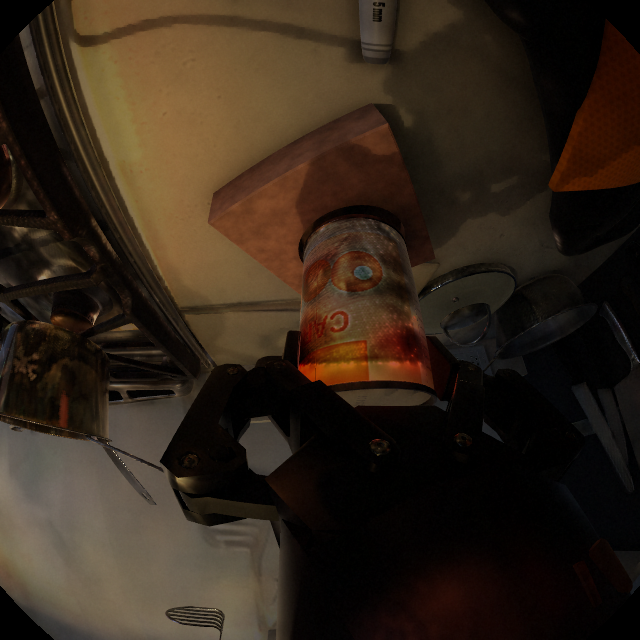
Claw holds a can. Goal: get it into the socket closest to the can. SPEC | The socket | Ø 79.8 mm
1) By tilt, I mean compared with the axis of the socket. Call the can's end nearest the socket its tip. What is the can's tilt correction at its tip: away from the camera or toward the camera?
The tip needs 6° toward the camera.
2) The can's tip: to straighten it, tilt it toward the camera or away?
Toward, by 6°.
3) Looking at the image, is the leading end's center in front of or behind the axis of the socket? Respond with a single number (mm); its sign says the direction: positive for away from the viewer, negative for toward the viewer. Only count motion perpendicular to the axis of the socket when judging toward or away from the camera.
-0.1
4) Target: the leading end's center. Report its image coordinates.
(355, 254)
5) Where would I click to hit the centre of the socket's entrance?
(352, 246)
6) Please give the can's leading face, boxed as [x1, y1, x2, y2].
[303, 213, 406, 286]
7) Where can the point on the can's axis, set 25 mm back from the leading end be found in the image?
(357, 282)
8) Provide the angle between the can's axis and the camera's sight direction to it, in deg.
46
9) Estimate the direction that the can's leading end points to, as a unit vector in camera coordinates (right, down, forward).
[0.01, -0.85, 0.52]
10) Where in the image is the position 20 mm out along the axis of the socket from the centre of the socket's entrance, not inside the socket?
(358, 268)
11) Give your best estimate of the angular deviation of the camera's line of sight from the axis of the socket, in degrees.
50
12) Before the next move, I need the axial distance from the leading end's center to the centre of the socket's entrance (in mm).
8.1
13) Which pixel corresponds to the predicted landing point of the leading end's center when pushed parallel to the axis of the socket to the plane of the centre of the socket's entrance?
(353, 246)
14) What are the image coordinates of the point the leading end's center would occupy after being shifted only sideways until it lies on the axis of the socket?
(355, 255)
